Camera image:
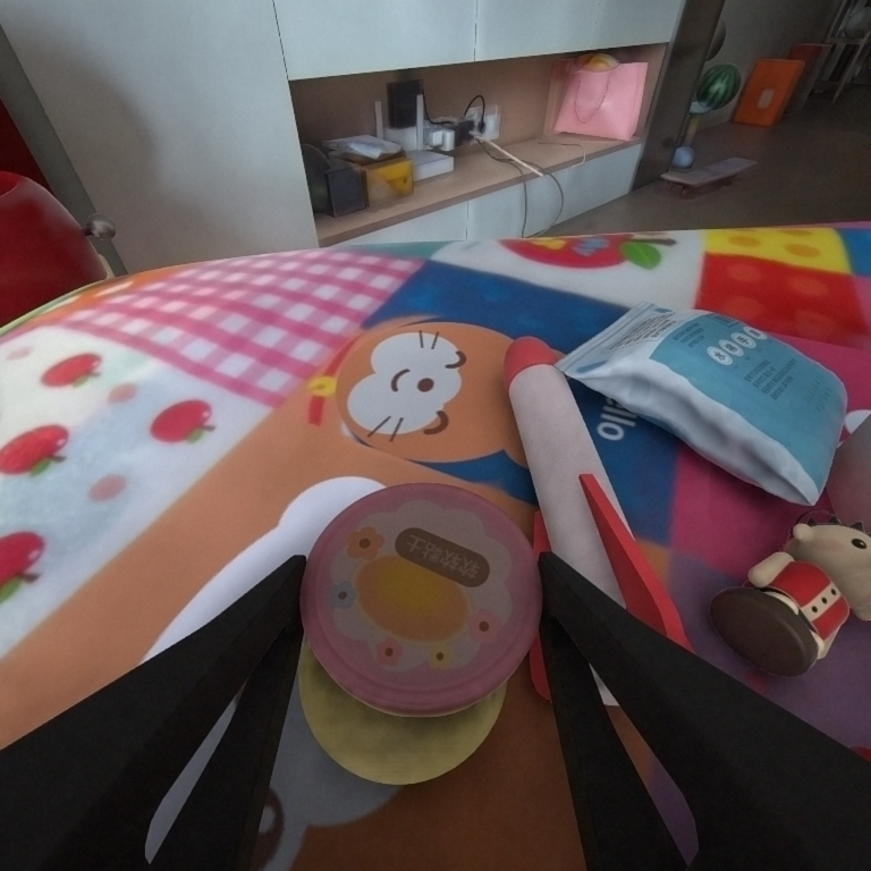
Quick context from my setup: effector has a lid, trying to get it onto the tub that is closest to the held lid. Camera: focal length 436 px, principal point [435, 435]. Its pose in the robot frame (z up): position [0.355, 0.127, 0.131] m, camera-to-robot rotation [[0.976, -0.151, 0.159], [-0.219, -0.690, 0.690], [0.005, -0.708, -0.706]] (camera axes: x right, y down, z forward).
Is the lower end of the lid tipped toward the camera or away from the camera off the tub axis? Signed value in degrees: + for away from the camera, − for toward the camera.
-1
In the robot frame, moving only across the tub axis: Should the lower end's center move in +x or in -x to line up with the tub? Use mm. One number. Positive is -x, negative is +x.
6.9
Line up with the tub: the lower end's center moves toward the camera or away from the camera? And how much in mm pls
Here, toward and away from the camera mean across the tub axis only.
Toward, 11.5 mm
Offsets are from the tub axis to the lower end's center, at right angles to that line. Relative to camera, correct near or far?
Near
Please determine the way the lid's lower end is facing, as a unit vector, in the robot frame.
[-0.01, -0.02, -1.00]
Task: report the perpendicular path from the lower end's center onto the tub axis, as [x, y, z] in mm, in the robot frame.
[-6.9, -10.8, 0.0]
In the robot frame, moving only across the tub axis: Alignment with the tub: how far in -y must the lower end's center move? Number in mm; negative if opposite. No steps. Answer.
10.8
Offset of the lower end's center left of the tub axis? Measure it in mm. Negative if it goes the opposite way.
-5.7
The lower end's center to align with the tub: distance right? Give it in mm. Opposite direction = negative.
-5.7
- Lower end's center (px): [422, 589]
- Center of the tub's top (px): [404, 653]
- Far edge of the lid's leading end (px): [414, 500]
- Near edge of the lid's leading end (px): [434, 718]
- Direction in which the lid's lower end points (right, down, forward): [-0.01, 0.72, 0.69]
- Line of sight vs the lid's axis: 27 deg
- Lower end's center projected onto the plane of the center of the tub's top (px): [423, 605]
